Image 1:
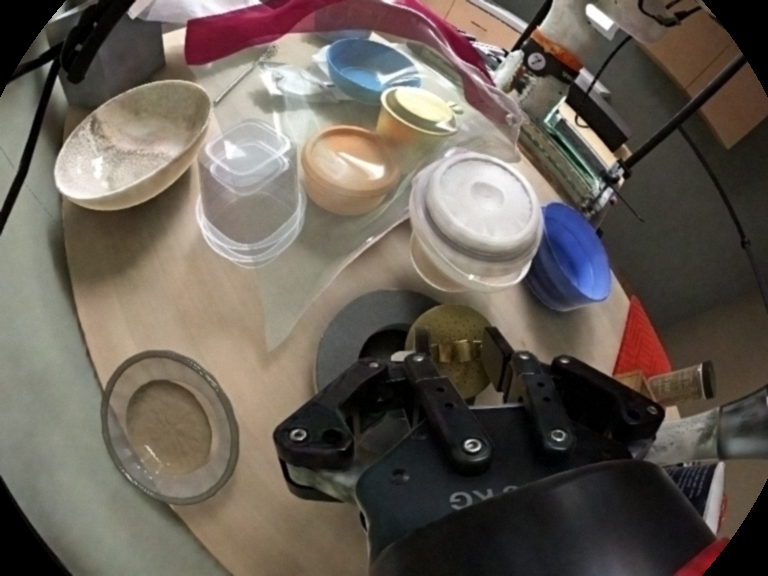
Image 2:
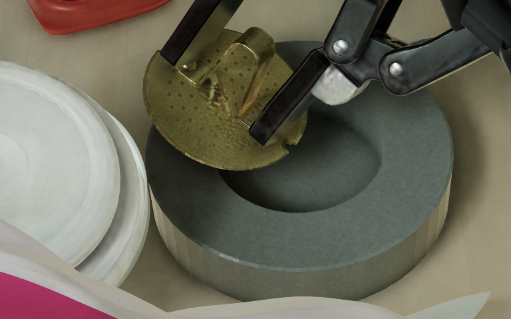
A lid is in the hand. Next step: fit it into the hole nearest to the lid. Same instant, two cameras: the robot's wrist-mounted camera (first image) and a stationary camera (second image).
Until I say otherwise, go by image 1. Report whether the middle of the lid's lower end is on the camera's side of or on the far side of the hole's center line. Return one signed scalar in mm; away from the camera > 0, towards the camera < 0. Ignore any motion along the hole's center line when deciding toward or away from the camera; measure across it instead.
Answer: +26.1
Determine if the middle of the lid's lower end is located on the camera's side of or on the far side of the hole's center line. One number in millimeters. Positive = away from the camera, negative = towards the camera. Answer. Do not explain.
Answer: +26.1
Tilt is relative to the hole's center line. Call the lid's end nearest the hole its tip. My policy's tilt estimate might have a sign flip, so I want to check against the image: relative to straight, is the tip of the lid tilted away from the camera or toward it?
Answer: The tip is tilted away from the camera.
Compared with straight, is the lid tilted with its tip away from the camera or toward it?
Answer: It's tilted with its tip away from the camera.
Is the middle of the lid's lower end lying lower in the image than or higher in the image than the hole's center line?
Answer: Higher
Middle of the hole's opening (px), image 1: (405, 370)
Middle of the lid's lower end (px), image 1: (453, 352)
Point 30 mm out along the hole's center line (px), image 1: (427, 363)
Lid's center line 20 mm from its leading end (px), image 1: (460, 349)
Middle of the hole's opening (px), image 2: (298, 145)
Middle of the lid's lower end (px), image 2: (224, 99)
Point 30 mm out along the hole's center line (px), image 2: (296, 85)
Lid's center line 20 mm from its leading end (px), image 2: (240, 65)
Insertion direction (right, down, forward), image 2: [0.05, 0.66, 0.75]
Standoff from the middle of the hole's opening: 16.1 mm
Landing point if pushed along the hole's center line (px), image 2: (227, 131)
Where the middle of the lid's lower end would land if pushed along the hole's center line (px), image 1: (440, 356)
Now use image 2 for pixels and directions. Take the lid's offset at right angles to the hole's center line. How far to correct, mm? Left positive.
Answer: -24.5 mm
